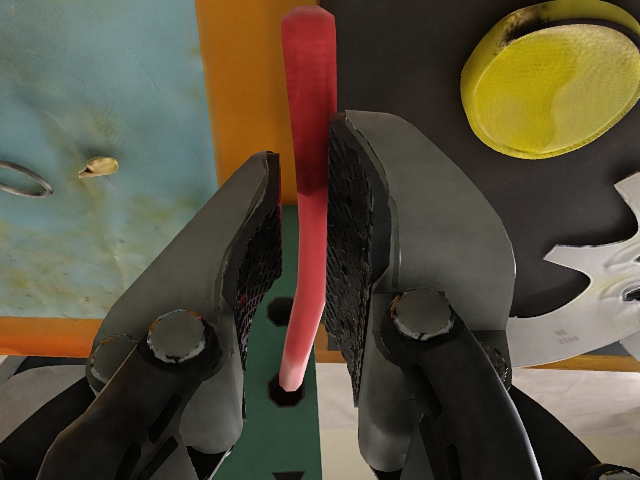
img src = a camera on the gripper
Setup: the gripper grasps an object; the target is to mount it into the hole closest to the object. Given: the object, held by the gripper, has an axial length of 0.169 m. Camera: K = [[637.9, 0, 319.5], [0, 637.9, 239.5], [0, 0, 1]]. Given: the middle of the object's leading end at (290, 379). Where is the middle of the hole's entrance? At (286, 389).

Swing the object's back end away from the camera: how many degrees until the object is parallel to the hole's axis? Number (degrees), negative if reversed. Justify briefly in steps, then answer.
Leading end at (290, 379)
50 mm back along its center line: (292, 328)
If it were straight, that would be at (292, 313)
The difference has a component of 14.4 px towards the camera
At about 2.78 px/mm, that's 14.4 / 2.78 = 5.2 mm
Its back end leans asin(5.2 / 50) = 6° that way, so its leading end points away from the camera
Answer: +6
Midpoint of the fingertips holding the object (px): (305, 159)
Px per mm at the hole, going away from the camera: 2.4
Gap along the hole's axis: 8.9 mm
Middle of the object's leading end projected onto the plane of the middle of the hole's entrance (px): (290, 389)
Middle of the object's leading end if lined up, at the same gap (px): (286, 379)
